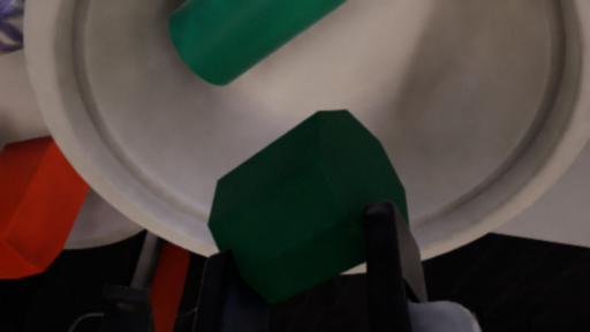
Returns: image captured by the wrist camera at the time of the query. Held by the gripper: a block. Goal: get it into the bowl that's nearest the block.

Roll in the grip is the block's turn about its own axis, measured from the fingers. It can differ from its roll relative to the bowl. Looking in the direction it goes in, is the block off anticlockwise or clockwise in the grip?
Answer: anticlockwise

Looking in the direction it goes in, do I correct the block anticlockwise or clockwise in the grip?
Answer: clockwise

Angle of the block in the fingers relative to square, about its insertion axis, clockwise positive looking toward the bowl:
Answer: -14°

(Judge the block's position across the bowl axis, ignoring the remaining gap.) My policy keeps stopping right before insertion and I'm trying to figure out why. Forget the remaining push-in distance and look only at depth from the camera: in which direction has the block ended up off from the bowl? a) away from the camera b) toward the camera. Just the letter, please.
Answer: a

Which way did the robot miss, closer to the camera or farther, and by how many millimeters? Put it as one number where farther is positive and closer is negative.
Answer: +12.1 mm
